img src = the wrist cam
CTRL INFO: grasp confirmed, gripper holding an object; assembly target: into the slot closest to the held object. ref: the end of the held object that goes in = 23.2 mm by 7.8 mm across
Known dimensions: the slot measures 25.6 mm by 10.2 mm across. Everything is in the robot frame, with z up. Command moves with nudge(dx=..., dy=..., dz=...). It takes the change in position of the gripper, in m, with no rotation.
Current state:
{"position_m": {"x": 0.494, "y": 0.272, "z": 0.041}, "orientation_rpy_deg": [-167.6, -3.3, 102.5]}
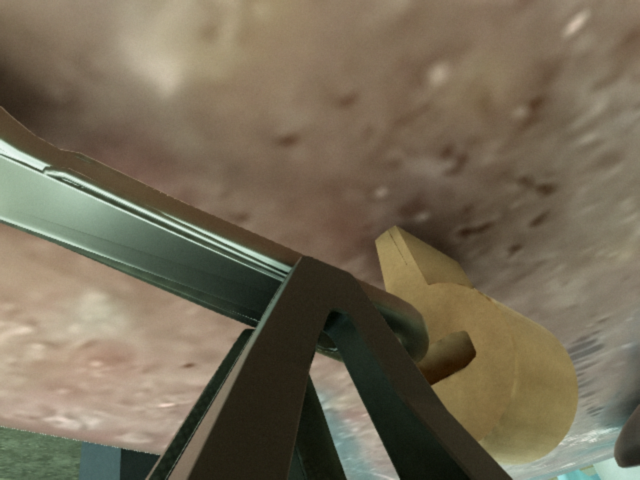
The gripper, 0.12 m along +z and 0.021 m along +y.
nudge(dx=0.000, dy=0.021, dz=0.120)
